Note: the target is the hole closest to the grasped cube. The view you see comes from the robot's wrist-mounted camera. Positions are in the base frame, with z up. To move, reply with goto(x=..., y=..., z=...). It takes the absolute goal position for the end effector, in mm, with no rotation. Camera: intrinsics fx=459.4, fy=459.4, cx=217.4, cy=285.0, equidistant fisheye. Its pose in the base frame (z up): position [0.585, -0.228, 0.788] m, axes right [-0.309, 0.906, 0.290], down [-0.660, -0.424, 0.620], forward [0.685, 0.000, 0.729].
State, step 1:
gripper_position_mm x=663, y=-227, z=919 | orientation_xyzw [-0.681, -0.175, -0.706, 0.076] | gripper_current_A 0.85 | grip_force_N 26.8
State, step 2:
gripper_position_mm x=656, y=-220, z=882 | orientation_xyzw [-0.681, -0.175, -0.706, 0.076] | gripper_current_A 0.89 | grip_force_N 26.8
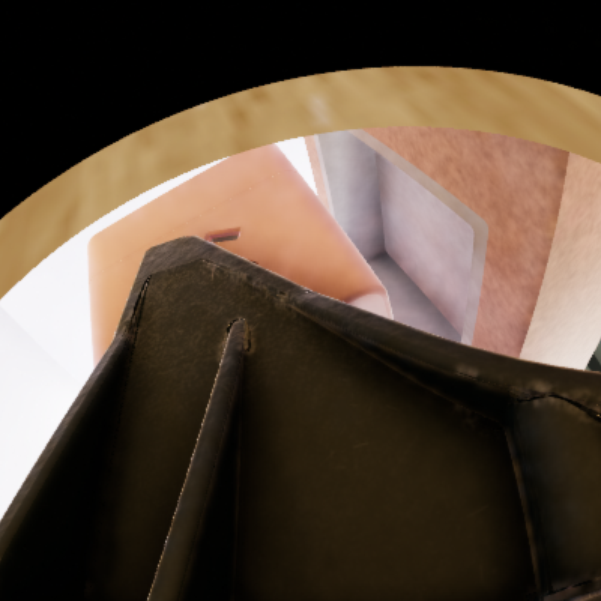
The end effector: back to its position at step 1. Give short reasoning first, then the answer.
Now at x=656, y=-220, z=882
Move by x=7, y=-7, z=37
x: 656 + 7 = 663
y: -220 - 7 = -227
z: 882 + 37 = 919
=> goto(x=663, y=-227, z=919)
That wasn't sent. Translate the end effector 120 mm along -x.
goto(x=536, y=-220, z=882)
